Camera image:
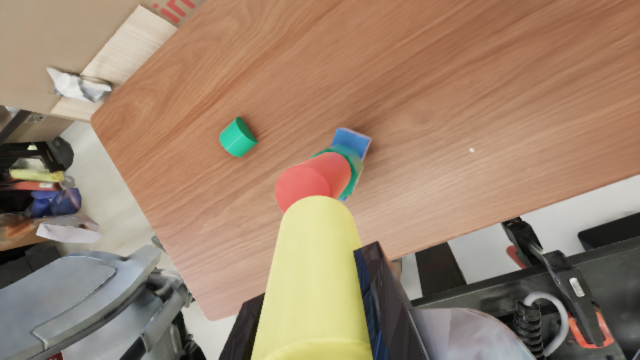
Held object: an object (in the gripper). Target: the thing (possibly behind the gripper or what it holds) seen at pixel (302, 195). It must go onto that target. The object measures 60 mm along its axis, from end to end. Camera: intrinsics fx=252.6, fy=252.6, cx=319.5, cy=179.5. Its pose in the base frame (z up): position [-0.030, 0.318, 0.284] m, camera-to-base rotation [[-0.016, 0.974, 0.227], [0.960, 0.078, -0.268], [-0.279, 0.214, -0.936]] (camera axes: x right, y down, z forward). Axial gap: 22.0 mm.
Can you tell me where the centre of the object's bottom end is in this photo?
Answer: (317, 229)

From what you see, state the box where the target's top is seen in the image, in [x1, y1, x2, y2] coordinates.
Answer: [274, 165, 331, 223]

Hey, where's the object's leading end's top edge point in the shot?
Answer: (317, 194)

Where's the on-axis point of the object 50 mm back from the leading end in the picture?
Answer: (324, 347)

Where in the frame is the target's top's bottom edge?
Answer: (302, 223)

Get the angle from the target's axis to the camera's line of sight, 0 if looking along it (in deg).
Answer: 25.9°

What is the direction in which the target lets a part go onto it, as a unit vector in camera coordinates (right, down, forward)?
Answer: [0.28, -0.21, 0.94]

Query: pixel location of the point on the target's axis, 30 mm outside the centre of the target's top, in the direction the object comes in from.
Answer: (275, 216)

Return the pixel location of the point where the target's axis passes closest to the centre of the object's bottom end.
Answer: (283, 209)

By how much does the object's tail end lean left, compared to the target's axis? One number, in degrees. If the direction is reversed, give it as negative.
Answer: -18.2

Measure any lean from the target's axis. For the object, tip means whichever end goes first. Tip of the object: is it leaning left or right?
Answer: Left.

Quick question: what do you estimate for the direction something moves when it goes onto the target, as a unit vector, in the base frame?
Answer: [0.00, 0.00, -1.00]

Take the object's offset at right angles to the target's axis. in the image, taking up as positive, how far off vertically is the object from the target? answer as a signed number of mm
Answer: -6.9 mm

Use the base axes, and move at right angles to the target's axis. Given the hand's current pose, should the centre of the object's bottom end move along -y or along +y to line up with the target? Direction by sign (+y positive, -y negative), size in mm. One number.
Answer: -14.8

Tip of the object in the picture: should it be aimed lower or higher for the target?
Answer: lower

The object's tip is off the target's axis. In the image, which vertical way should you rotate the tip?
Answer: Down

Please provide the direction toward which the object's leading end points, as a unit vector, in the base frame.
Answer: [-0.11, -0.31, -0.94]
